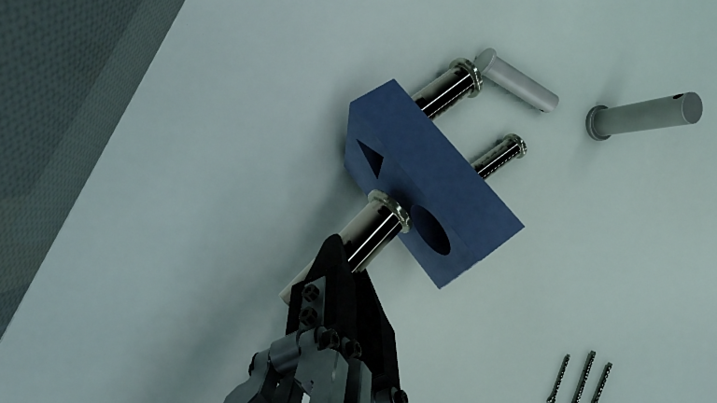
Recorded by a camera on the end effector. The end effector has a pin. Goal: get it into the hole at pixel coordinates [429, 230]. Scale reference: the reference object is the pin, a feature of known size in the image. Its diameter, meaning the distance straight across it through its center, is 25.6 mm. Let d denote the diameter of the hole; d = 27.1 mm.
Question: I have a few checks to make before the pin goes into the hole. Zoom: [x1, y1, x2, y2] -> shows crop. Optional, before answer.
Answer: [290, 90, 460, 260]
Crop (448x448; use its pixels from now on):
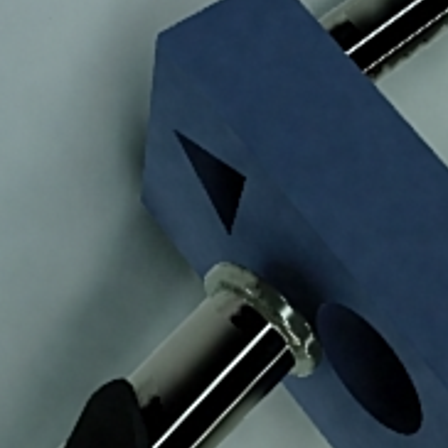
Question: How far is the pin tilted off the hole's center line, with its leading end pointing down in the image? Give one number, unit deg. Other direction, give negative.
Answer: -12
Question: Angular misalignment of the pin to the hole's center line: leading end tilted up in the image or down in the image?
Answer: up
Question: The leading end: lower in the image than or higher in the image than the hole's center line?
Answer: higher
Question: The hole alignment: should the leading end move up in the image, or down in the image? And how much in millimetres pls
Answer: down, 18 mm
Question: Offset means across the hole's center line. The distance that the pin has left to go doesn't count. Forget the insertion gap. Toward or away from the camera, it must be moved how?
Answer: Toward the camera
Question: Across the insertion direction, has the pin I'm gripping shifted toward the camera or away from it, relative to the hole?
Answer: It has shifted away from the camera.
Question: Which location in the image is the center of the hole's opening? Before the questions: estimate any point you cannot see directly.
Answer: (366,368)
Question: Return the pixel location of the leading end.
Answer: (270,311)
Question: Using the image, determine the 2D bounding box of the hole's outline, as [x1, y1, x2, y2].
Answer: [316, 302, 421, 434]
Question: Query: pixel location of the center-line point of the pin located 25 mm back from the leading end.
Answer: (175,410)
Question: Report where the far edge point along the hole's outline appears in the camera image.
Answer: (341,382)
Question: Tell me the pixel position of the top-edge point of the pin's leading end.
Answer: (218,262)
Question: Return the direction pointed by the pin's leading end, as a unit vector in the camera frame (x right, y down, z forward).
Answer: [0.68, -0.68, 0.26]
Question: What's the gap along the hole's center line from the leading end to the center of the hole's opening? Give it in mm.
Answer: 6 mm
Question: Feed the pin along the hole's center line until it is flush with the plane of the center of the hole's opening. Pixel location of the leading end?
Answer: (294,295)
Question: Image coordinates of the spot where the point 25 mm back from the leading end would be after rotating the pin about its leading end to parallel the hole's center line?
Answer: (156,386)
